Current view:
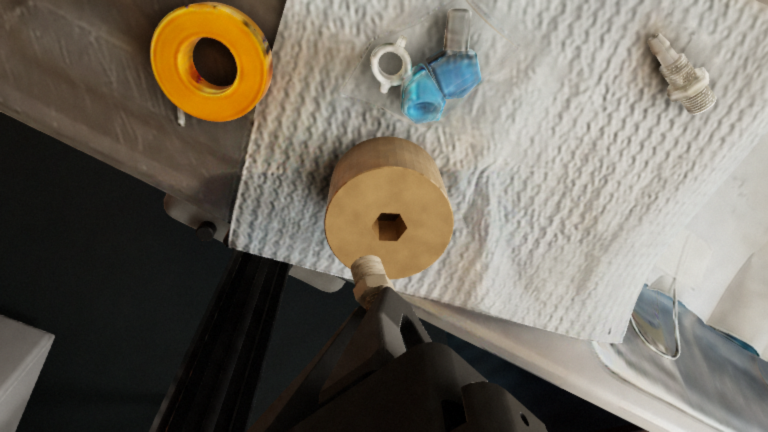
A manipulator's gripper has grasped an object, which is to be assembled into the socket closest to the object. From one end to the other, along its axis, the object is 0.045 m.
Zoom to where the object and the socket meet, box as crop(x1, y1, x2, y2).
crop(280, 180, 420, 320)
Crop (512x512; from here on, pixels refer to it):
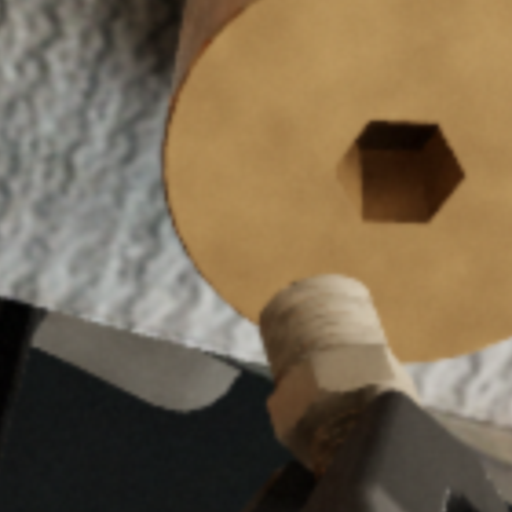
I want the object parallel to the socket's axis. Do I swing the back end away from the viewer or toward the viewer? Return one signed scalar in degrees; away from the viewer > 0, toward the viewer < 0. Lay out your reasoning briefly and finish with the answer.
If it were straight, the object would be seen about 34° from end-on
It's seen about 52° from end-on
Its back end leans 52 - 34 = 18° away from the viewer, so its leading end points toward the viewer
=> -18
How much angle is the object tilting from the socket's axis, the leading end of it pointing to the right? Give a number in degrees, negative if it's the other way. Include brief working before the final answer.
Leading end at (313, 310)
10 mm back along its center line: (335, 378)
If it were straight, that would be at (313, 361)
The difference has a component of 21.7 px to the right
At about 9.08 px/mm, that's 21.7 / 9.08 = 2.4 mm
Its back end leans asin(2.4 / 10) = 14° that way, so its leading end points to the left
=> -14
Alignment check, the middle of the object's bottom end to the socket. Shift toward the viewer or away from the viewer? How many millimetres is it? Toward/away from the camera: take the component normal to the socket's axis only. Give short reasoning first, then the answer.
Leading end at (313, 310), socket at (399, 173)
Gap along the axis ≈ 33.9 mm
Pushed straight in, it lands at (314, 165)
Its miss has a component of 10.3 px toward the viewer
Scale that way ≈ 6.6 px/mm
Offset = 10.3 / 6.6 = 1.6 mm
=> away, 1.6 mm
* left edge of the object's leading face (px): (256, 323)
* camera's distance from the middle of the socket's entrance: 23.0 cm
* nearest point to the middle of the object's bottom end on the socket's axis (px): (411, 317)
